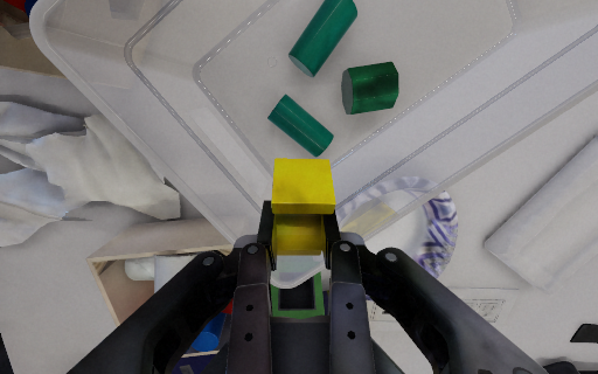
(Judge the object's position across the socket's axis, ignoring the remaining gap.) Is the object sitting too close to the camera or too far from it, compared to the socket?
Too far
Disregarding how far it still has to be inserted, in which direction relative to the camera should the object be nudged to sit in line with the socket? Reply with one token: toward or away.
toward
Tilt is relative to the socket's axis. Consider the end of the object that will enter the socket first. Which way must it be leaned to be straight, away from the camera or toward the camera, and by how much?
Toward the camera, 4°
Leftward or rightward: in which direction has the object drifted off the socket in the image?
Leftward
